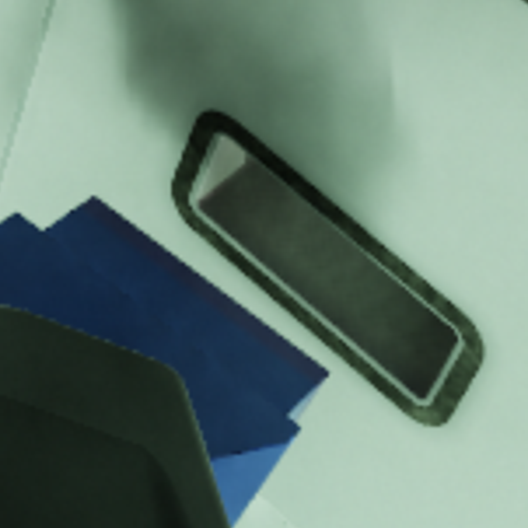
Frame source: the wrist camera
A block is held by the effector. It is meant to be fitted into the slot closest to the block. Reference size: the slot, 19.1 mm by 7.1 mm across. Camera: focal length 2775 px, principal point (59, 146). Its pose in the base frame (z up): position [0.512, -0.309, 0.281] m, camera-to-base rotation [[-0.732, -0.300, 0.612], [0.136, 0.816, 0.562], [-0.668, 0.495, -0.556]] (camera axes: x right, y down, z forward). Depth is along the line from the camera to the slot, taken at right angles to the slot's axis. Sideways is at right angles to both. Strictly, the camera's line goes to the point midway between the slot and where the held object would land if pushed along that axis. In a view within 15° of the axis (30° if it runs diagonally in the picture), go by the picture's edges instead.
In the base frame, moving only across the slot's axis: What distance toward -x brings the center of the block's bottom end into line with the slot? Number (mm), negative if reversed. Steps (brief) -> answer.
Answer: Move toward the bottom of the picture ≈ 2.8 mm, along [-0.75, 0.66, 0.00]
Move away from the viewer ≈ -2.6 mm, along [0.66, 0.75, 0.00]
x: 2.8 × -0.75 + -2.6 × 0.66 = -3.8 mm
So: 3.8
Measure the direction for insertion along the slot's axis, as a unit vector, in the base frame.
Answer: [0.00, 0.00, -1.00]
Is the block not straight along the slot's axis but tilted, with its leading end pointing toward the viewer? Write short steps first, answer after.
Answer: If it were straight, the block would be seen about 56° from end-on
It's seen about 33° from end-on
Its back end leans 56 - 33 = 23° toward the viewer, so its leading end points away from the viewer
So: no
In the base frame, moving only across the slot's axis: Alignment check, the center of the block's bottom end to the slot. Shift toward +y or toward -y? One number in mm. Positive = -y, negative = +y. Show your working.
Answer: Move toward the bottom of the picture ≈ 2.8 mm, along [-0.75, 0.66, 0.00]
Move away from the viewer ≈ -2.6 mm, along [0.66, 0.75, 0.00]
y: 2.8 × 0.66 + -2.6 × 0.75 = -0.1 mm
So: 0.1
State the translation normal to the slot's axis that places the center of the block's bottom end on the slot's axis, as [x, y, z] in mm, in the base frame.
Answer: [-3.8, -0.1, 0.0]
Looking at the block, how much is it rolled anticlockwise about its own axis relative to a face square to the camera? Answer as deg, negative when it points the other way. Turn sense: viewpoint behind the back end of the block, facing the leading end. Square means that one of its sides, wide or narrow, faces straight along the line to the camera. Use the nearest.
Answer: 16
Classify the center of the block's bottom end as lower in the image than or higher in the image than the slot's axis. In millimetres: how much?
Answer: 2.8 mm higher
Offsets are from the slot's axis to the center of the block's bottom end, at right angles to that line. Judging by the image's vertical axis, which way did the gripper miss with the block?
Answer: Up
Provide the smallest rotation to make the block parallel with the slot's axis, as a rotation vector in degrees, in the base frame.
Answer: [-18, 16, 0]
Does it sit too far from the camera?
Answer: Yes.
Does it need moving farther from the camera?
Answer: No.
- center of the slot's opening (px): (320, 268)
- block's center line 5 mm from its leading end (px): (151, 350)
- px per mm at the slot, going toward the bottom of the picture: 16.1
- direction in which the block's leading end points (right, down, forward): [0.45, -0.29, 0.84]
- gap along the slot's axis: 8.5 mm
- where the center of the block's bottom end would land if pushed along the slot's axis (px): (272, 249)
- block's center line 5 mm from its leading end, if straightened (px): (132, 365)
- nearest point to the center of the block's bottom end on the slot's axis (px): (233, 341)
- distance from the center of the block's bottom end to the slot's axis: 3.8 mm
